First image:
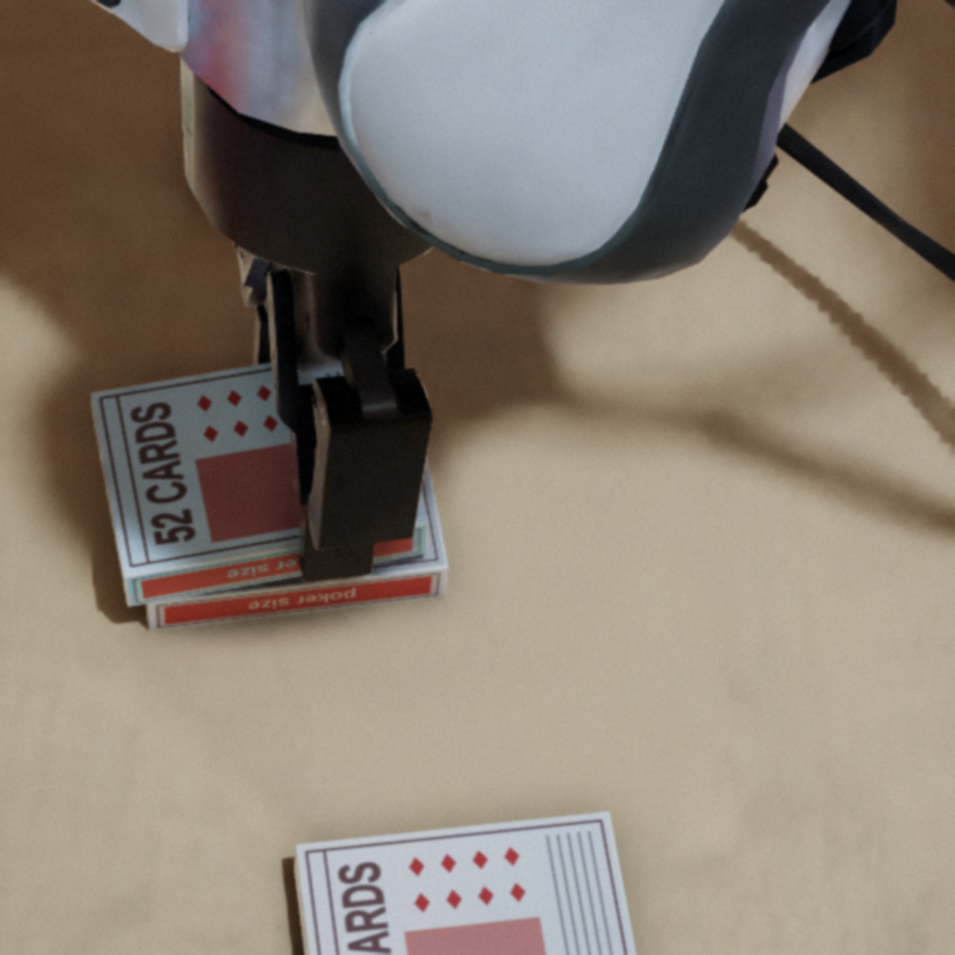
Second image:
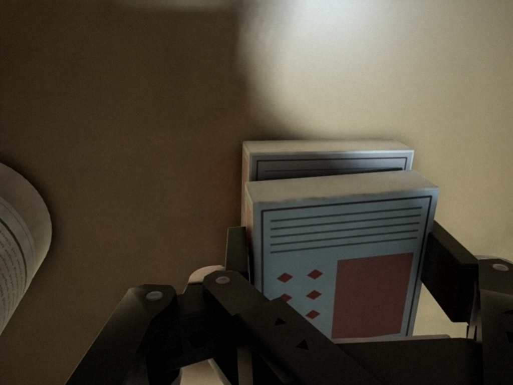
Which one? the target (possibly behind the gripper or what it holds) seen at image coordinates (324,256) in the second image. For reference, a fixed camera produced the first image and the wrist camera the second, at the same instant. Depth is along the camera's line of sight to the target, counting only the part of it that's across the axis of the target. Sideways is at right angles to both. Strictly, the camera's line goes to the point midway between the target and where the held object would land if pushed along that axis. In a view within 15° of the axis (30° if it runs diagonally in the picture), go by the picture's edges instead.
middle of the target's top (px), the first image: x=284, y=491
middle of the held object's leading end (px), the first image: x=259, y=488
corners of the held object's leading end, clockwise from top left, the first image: x=94, y=424, x=384, y=375, x=428, y=554, x=127, y=608
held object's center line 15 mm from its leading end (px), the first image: x=257, y=462
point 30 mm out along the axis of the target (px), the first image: x=285, y=438
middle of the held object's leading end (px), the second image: x=324, y=276
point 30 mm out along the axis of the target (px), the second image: x=352, y=300
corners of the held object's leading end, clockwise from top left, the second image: x=244, y=181, x=414, y=168, x=386, y=348, x=248, y=368
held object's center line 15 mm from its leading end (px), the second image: x=337, y=299
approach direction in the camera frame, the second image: [-0.17, -0.36, 0.92]
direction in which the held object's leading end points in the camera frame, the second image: [-0.17, -0.40, 0.90]
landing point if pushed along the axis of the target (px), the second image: x=322, y=272
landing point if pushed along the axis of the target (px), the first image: x=259, y=494
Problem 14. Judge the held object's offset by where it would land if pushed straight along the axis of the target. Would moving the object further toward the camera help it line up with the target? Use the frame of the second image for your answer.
Yes
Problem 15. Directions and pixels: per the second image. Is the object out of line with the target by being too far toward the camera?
No
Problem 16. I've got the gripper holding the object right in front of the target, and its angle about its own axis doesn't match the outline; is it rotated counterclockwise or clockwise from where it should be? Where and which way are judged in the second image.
It's rotated 3° counterclockwise from where it should be.
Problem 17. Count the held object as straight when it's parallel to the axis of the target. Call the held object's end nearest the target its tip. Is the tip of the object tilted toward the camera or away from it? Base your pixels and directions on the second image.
toward
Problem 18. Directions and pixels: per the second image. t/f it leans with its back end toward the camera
false
